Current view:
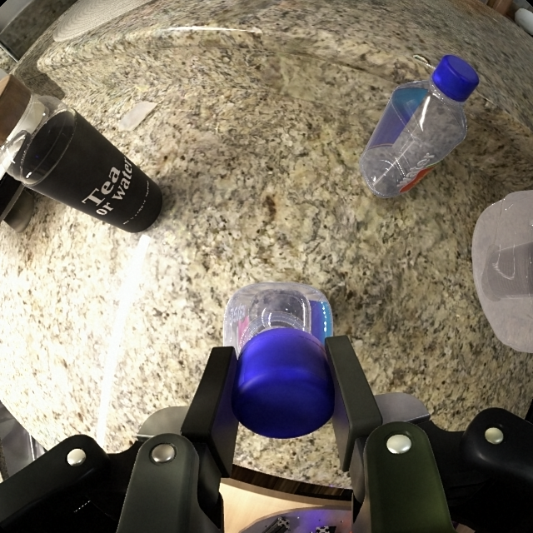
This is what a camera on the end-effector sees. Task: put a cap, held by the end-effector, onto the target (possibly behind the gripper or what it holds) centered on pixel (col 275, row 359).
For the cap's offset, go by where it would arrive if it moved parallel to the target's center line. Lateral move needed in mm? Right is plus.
-2.9 mm

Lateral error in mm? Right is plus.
2.9 mm

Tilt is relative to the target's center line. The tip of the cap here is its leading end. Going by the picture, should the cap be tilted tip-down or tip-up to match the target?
tip-down

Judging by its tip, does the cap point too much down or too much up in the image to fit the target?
up

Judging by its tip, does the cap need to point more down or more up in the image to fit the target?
down

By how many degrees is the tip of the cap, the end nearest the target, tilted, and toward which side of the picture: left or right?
1.7° to the left

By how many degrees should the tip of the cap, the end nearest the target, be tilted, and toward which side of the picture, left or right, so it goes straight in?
1.7° to the right

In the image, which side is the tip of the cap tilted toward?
Left
